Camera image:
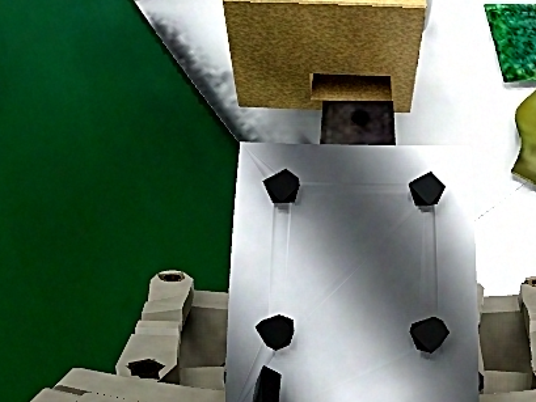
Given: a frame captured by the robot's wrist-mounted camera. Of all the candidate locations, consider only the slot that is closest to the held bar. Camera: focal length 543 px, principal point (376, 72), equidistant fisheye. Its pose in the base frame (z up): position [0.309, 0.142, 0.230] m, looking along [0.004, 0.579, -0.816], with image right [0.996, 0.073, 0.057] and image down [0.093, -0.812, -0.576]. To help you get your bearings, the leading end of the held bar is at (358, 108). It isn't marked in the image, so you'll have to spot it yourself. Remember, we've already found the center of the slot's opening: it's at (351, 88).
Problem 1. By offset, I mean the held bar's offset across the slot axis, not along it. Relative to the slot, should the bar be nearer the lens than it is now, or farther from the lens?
Nearer
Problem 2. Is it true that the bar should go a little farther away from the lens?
No
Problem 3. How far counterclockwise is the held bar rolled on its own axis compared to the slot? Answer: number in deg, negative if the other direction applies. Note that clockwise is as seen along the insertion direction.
2
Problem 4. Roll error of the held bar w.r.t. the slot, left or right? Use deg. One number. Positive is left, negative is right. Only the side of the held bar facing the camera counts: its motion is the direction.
2
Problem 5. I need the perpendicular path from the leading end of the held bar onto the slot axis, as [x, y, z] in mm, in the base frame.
[-3.1, 1.4, 8.0]
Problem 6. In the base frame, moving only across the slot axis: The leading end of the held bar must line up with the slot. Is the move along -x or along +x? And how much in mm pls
3 mm -x
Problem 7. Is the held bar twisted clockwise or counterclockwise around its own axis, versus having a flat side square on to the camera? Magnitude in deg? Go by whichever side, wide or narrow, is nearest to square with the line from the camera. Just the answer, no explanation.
0 deg
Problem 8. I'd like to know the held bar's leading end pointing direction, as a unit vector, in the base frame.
[-0.08, 0.98, -0.20]
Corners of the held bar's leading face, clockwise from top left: (323, 100), (393, 101), (392, 117), (323, 116)
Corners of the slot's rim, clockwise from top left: (309, 73), (395, 76), (392, 102), (310, 99)
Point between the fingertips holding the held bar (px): (357, 267)
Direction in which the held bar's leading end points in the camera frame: [-0.02, -0.68, 0.73]
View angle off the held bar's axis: 47 deg
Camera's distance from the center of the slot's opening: 23.2 cm
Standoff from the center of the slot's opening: 4 mm
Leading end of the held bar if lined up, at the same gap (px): (351, 95)
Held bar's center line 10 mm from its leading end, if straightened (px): (357, 126)
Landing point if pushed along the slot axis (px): (358, 101)
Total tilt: 0 deg
